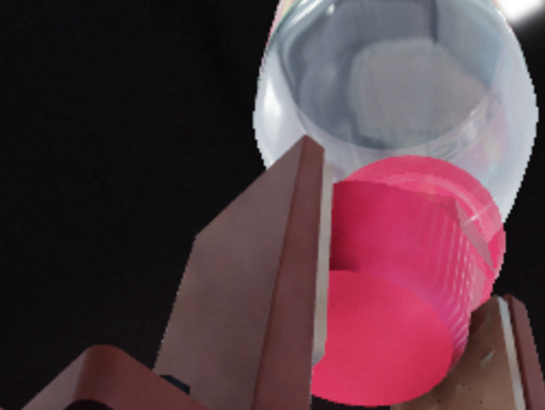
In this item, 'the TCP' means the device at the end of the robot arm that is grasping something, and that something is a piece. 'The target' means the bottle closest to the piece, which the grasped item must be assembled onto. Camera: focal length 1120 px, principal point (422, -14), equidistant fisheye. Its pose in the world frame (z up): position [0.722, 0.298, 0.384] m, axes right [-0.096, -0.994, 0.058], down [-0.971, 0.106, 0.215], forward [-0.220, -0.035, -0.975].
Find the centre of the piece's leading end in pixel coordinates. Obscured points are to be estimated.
(369, 260)
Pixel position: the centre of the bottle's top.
(414, 291)
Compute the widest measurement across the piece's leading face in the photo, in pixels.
211
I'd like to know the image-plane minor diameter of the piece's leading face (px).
148
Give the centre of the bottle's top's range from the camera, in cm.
17.3 cm
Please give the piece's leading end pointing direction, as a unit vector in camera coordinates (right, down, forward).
[0.12, -0.49, 0.86]
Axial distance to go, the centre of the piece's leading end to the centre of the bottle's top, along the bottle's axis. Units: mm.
7.6 mm
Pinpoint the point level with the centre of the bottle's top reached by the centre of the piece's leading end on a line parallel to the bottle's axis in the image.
(368, 238)
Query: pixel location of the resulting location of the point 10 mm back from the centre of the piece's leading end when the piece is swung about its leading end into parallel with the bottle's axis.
(370, 293)
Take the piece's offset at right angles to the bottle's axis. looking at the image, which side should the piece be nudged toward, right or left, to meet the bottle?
right
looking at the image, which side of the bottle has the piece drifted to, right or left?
left
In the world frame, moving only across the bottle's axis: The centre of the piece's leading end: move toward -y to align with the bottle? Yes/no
yes
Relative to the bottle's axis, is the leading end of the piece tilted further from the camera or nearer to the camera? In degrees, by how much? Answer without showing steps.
17° nearer
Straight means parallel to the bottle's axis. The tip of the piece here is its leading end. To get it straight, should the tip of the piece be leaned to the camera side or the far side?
Lean it 17° to the far side.
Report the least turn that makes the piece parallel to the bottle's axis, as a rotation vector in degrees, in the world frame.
[12, 16, 0]
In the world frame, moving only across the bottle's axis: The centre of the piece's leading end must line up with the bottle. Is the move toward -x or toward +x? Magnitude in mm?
9.9 mm -x
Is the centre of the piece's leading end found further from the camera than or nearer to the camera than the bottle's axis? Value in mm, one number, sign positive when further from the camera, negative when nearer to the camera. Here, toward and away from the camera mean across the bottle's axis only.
-9.7
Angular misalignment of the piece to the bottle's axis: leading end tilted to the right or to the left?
right
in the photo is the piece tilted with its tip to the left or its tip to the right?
right
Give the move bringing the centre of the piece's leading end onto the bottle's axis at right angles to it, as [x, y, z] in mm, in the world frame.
[-9.9, -5.9, 0.0]
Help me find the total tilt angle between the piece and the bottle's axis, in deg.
20
